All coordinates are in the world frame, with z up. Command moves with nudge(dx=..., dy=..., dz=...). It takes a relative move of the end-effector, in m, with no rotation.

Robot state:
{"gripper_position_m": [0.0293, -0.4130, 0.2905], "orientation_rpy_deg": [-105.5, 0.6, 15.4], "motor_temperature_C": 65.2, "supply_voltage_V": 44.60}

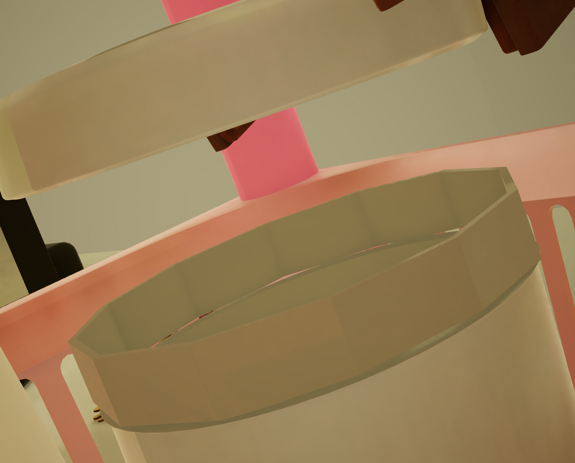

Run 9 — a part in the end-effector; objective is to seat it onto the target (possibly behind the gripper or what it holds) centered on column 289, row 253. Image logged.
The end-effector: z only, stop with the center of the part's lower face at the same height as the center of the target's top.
nudge(dx=0.0000, dy=0.0000, dz=-0.0235)
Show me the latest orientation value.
[-105.5, 0.6, 15.4]
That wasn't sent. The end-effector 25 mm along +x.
nudge(dx=0.0250, dy=0.0000, dz=0.0000)
